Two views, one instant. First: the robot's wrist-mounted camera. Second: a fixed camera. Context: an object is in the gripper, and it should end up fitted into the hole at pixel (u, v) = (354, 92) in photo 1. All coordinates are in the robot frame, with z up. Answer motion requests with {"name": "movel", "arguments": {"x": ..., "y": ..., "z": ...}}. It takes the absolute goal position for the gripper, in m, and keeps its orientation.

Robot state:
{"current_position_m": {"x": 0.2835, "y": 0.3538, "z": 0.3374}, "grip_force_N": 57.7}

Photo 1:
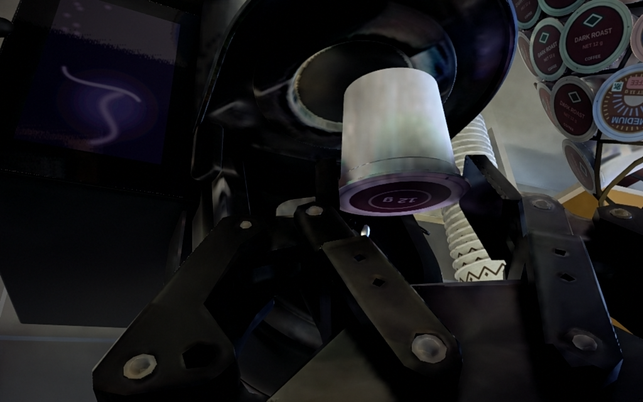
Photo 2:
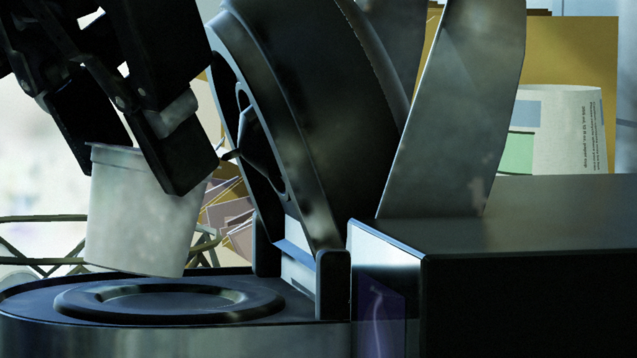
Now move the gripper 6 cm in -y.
{"name": "movel", "arguments": {"x": 0.2835, "y": 0.2938, "z": 0.3374}}
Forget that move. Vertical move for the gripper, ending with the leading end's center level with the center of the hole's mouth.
{"name": "movel", "arguments": {"x": 0.2835, "y": 0.3538, "z": 0.3291}}
